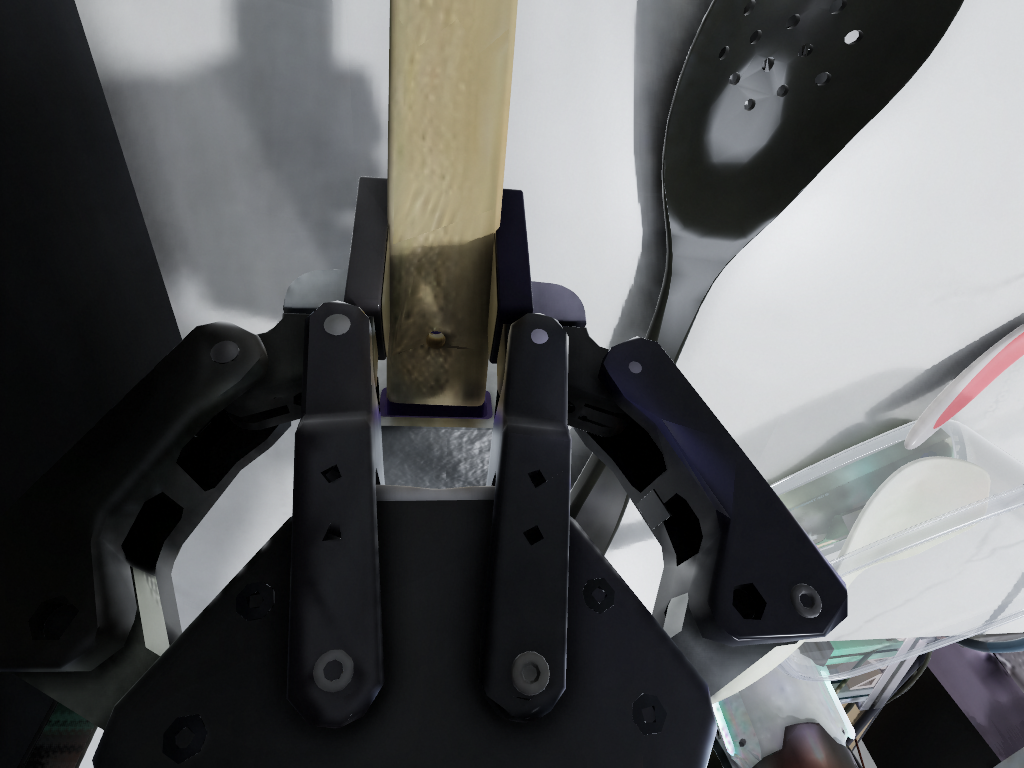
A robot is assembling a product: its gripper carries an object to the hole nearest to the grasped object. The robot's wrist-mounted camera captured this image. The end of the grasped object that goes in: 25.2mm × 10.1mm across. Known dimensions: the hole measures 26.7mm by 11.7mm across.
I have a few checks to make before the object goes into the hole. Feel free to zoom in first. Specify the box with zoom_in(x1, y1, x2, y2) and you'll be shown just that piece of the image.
zoom_in(170, 10, 690, 530)
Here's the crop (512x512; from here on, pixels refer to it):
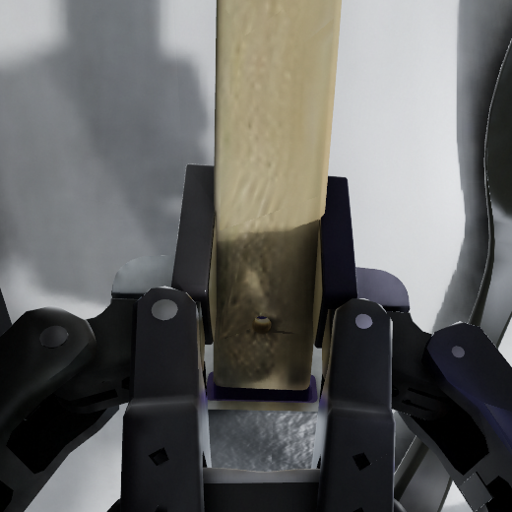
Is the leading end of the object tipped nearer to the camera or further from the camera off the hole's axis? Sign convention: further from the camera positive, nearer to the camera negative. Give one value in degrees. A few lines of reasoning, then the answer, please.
If it were straight, the object would be seen about 53° from end-on
It's seen about 61° from end-on
Its tail end leans 61 - 53 = 8° further from the camera, so its leading end points nearer to the camera
Answer: -8
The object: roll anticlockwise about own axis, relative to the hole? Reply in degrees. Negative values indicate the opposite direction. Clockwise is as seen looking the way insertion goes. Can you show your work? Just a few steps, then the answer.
Across its leading end, its midline runs from (215, 380) to (307, 383)
Matched to the hole, that would run from (215, 380) to (307, 383)
So it's rolled about 0°
Answer: 0
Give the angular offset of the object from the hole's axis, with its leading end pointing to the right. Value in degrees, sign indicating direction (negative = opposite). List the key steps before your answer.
Leading end at (262, 382)
50 mm back along its center line: (272, 189)
If it were straight, that would be at (270, 197)
The difference has a component of 1.1 px to the right
At about 4.56 px/mm, that's 1.1 / 4.56 = 0.2 mm
Its tail end leans asin(0.2 / 50) = 0° that way
Answer: 0
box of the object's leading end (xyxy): [214, 371, 309, 392]
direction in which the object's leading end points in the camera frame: [-0.11, 0.89, 0.45]
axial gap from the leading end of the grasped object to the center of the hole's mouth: 1.2 mm
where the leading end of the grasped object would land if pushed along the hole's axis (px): (262, 385)
